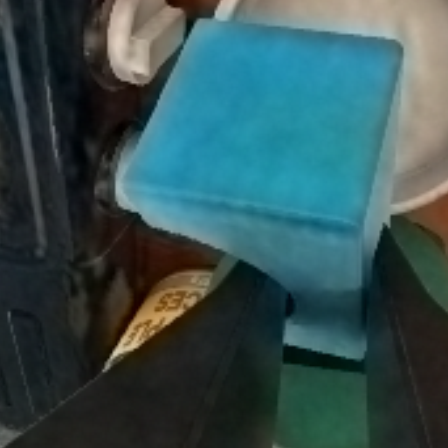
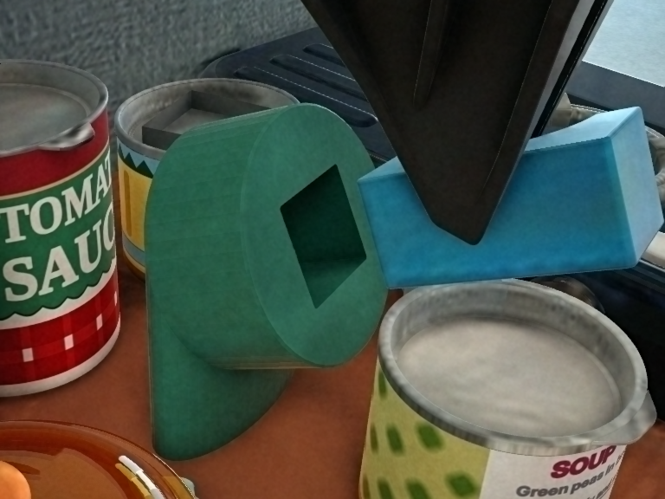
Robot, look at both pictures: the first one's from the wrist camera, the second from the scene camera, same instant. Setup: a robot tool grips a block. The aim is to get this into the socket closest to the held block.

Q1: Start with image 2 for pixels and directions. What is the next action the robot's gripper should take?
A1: Roll the block 5.3° counterclockwise, as seen from its rear end. Shift the block 2 mm toward the bottom of the picture and 2 mm to the near side. Then guide it straight in.

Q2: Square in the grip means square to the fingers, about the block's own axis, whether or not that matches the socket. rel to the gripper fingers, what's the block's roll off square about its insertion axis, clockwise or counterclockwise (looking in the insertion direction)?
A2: clockwise
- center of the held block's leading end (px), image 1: (311, 286)
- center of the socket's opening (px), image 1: (331, 313)
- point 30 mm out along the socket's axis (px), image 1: (322, 266)
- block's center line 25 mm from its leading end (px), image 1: (299, 238)
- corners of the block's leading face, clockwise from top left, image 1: (266, 221), (387, 243), (363, 362), (230, 332)
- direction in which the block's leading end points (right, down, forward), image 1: [0.09, 0.45, 0.89]
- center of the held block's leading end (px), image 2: (396, 217)
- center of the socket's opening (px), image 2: (326, 234)
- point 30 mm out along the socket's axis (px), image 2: (424, 223)
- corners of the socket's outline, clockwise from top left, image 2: (279, 207), (336, 163), (367, 258), (315, 310)
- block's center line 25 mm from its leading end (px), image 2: (484, 204)
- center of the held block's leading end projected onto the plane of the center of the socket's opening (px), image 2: (330, 225)
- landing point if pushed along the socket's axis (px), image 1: (318, 316)

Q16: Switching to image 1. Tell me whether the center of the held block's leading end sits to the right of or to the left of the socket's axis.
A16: left

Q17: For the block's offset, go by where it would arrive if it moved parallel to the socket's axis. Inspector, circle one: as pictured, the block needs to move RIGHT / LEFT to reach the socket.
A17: Right

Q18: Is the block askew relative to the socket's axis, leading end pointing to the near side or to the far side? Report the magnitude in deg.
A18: far side, 1.2°
